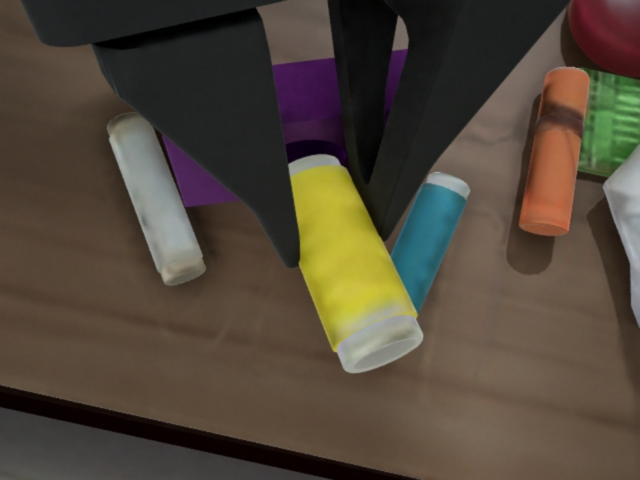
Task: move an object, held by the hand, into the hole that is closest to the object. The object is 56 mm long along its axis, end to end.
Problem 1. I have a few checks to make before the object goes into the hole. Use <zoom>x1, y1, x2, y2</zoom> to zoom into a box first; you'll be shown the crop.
<zoom>140, 60, 460, 380</zoom>
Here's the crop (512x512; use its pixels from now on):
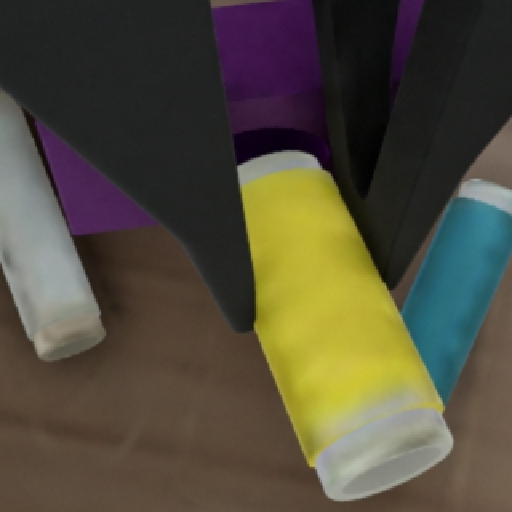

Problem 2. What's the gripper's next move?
Tilt the object's rear end 12° left and 8° towards the camera, pivoting on its leading end. Shift the object 1 mm right. Then slide it straight in.

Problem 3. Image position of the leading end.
(263, 176)

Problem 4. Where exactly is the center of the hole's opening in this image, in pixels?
(265, 159)

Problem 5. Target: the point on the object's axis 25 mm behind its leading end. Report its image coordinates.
(315, 292)

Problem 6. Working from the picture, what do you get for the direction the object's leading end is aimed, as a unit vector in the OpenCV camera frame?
[-0.33, -0.76, 0.56]

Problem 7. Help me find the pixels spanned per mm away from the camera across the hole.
4.7

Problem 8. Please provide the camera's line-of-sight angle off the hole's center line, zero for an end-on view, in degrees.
39

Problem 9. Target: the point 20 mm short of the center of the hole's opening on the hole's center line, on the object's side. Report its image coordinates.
(277, 241)

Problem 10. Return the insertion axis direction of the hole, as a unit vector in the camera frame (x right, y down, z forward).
[-0.11, -0.72, 0.69]

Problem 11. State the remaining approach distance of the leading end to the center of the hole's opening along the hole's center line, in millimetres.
4 mm

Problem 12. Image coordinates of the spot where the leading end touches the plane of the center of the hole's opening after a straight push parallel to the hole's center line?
(260, 160)
